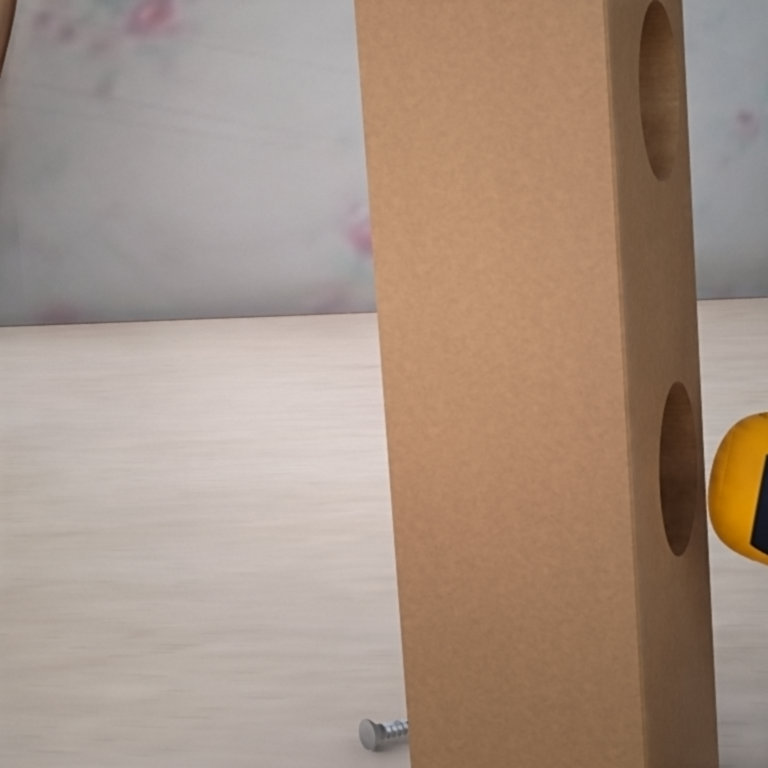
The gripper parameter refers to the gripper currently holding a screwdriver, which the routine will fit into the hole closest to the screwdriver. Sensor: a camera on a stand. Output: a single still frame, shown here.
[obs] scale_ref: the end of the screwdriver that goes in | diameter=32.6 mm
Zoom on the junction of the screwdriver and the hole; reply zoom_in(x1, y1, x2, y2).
zoom_in(438, 330, 768, 660)
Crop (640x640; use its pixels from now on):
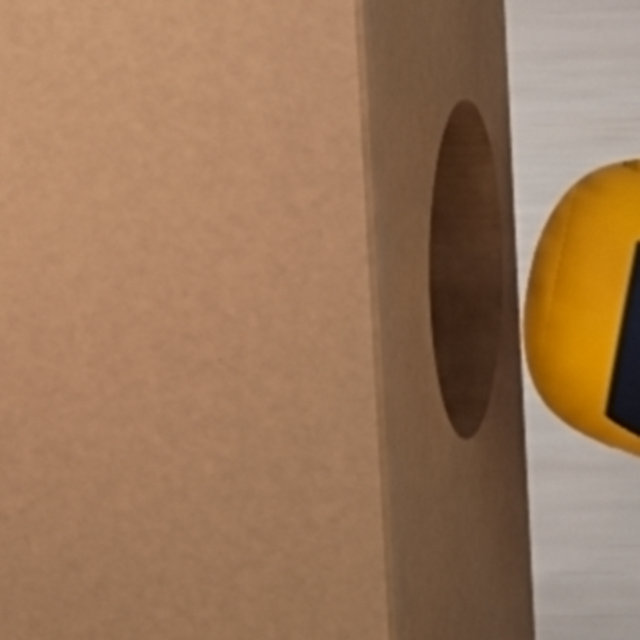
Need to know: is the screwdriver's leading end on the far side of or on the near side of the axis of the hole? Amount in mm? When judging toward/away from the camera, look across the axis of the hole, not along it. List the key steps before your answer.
Leading end at (528, 281), hole at (467, 269)
Gap along the axis ≈ 6.7 mm
Pushed straight in, it lands at (461, 281)
Its miss has a component of 5.1 px to the near side
Scale that way ≈ 2.22 px/mm
Offset = 5.1 / 2.22 = 2.3 mm
Final answer: 2.3 mm to the near side
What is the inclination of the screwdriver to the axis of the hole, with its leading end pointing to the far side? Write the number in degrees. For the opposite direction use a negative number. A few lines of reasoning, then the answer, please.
If it were straight, the screwdriver would be seen about 78° from end-on
It's seen about 87° from end-on
Its back end leans 87 - 78 = 9° to the far side, so its leading end points to the near side
Final answer: -9
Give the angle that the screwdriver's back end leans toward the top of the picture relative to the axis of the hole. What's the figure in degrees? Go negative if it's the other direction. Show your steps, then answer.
Leading end at (528, 281)
10 mm back along its center line: (629, 301)
If it were straight, that would be at (629, 282)
The difference has a component of 18.6 px toward the bottom of the picture
At about 10.2 px/mm, that's 18.6 / 10.2 = 1.8 mm
Its back end leans asin(1.8 / 10) = 10° that way, so its leading end points toward the top of the picture
Final answer: -10
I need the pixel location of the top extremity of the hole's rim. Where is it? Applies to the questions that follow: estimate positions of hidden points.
(467, 98)
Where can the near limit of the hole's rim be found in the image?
(427, 268)
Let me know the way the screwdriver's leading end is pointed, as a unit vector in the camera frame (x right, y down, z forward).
[-0.96, -0.18, 0.21]
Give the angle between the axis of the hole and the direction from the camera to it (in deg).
77
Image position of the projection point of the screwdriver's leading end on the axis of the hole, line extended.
(533, 269)
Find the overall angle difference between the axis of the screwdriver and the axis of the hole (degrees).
14
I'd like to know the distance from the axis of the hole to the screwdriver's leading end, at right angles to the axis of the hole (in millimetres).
2.6
